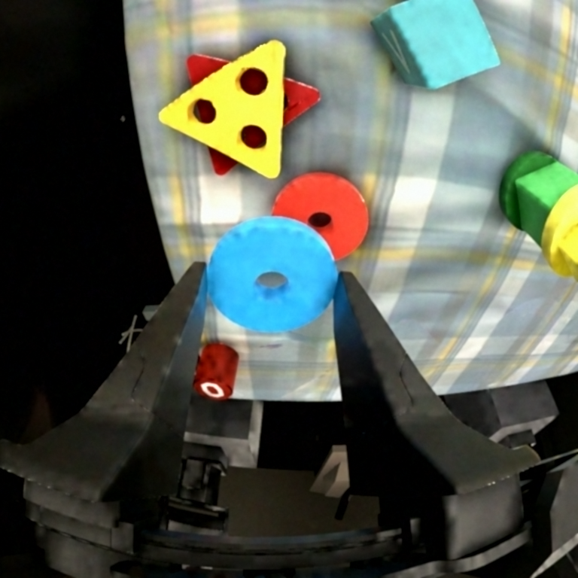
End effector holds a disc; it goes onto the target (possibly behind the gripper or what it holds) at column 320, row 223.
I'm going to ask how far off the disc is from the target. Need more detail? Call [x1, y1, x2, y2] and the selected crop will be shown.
[180, 130, 450, 400]
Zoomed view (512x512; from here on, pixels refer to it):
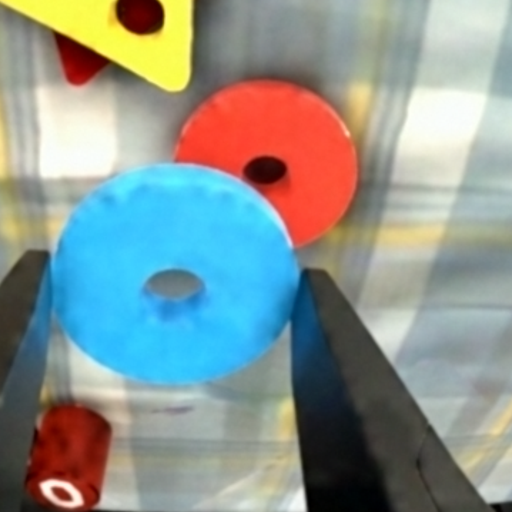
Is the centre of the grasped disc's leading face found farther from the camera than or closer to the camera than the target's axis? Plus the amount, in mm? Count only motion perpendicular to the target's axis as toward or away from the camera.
farther, 0.3 mm
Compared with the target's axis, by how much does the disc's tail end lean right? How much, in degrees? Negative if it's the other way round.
6
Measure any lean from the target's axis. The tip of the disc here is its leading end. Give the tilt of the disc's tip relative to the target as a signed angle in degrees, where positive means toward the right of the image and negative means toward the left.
-6°
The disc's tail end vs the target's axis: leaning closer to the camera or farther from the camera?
closer
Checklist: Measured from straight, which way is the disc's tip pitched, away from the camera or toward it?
The tip is pitched 3° away from the camera.
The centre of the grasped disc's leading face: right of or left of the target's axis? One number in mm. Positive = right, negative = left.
-18.3
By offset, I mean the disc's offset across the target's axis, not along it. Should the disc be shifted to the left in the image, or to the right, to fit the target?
It should be shifted to the right.
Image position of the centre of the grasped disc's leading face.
(174, 272)
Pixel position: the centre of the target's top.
(265, 177)
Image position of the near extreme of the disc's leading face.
(170, 162)
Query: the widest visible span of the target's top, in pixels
184 px
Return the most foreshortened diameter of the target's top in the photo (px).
161 px
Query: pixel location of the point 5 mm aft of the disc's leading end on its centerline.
(174, 288)
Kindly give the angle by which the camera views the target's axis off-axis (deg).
29°
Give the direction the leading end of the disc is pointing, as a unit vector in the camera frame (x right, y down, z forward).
[-0.05, -0.61, 0.79]
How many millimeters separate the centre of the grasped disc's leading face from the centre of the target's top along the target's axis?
37.2 mm
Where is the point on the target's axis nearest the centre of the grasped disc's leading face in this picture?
(273, 274)
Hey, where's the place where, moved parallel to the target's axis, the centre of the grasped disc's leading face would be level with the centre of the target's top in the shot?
(188, 176)
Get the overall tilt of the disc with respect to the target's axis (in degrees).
6°
